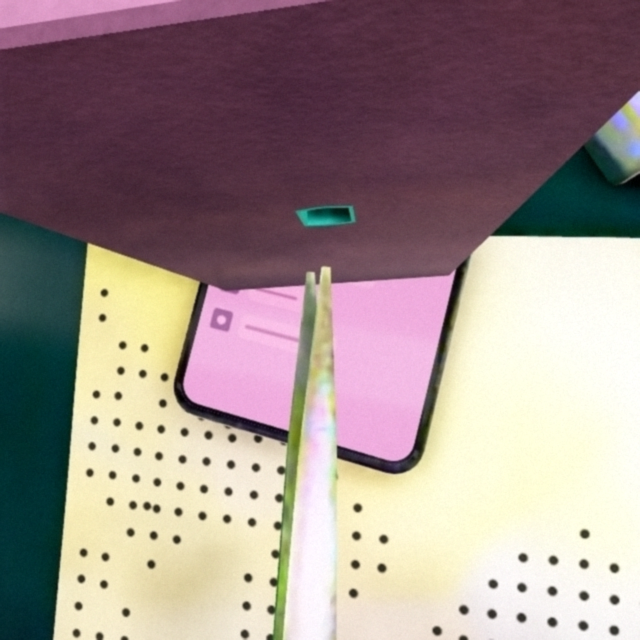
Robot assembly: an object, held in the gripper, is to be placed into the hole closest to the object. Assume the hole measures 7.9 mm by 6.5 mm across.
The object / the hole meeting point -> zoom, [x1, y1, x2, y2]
[100, 130, 470, 500]
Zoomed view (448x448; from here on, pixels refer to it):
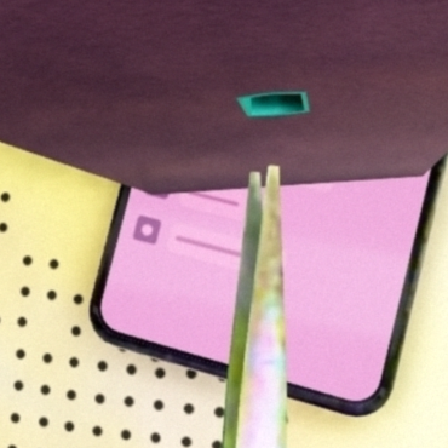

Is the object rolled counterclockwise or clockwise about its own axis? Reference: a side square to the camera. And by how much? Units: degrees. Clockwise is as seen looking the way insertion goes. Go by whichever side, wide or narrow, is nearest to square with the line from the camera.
Clockwise, 27 degrees

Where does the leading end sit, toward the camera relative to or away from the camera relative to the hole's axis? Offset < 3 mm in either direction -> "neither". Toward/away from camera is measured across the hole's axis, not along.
Away

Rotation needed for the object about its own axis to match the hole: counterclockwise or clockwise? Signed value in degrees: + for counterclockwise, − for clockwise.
35

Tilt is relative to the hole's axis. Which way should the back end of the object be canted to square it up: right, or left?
It should be canted right.

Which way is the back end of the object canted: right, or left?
It's canted left.

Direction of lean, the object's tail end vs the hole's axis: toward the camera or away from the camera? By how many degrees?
Toward, 1 degree
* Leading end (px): (264, 168)
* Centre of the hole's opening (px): (274, 104)
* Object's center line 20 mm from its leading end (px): (258, 319)
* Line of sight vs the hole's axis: 74 degrees
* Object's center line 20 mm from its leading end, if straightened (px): (272, 319)
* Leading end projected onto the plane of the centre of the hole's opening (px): (262, 127)
